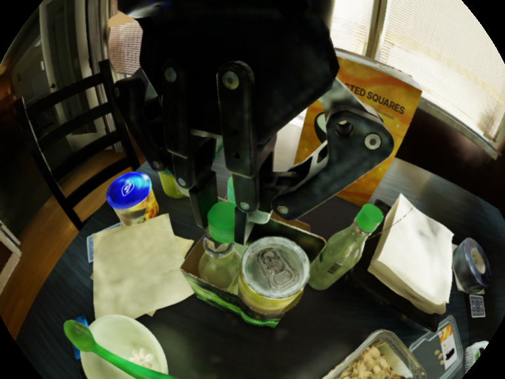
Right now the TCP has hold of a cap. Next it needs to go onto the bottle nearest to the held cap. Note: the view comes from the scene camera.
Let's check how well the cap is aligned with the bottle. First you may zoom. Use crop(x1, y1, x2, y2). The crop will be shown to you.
crop(180, 170, 280, 270)
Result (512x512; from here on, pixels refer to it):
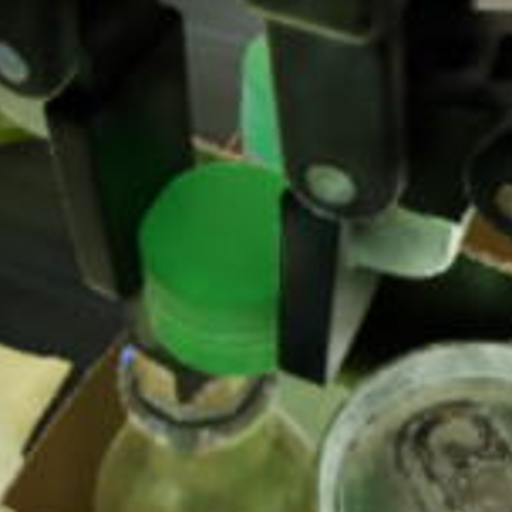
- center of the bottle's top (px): (191, 315)
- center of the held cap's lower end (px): (237, 306)
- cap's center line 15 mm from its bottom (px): (234, 242)
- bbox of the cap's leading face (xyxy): [150, 238, 325, 382]
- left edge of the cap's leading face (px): (149, 312)
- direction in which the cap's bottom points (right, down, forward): [-0.08, 0.73, 0.68]
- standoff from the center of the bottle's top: 3.0 mm
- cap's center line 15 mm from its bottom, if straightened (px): (235, 243)
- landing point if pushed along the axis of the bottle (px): (238, 318)
